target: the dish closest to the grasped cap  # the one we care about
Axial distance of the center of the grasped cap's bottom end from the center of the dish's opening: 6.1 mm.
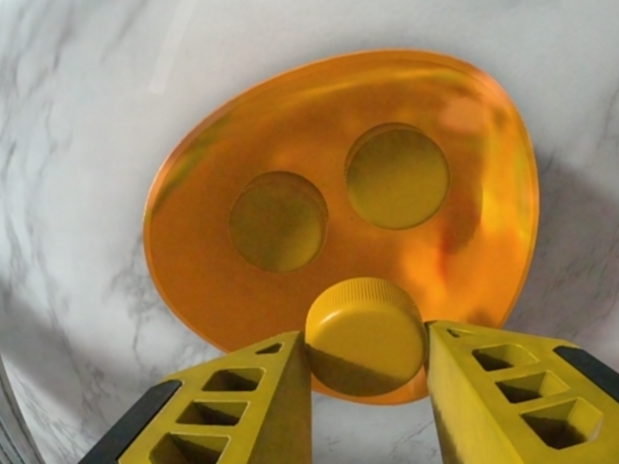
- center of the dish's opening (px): (356, 274)
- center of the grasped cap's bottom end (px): (364, 328)
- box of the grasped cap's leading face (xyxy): [306, 276, 421, 371]
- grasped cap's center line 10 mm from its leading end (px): (366, 352)
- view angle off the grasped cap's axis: 35°
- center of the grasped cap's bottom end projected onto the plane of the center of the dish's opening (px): (362, 313)

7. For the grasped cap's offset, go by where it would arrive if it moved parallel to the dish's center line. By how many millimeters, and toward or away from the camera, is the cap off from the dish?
13 mm away from the camera.

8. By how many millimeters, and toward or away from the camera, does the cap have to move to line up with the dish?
13 mm toward the camera.

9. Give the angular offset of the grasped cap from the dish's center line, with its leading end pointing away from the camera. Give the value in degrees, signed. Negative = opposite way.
+6
